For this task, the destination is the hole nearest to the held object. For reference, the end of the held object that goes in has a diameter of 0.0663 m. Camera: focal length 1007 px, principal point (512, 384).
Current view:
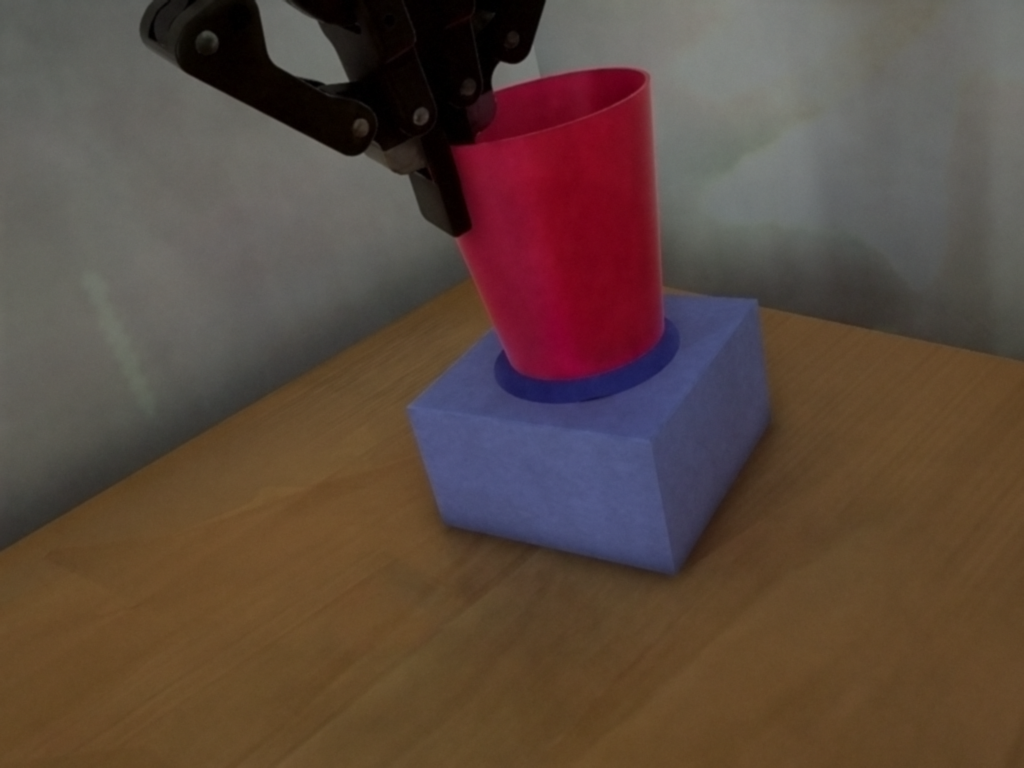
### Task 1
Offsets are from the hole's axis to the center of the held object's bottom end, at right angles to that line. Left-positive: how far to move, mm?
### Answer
0.9 mm

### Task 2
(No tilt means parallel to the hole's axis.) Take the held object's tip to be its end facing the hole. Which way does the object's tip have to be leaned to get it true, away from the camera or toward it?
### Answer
Away
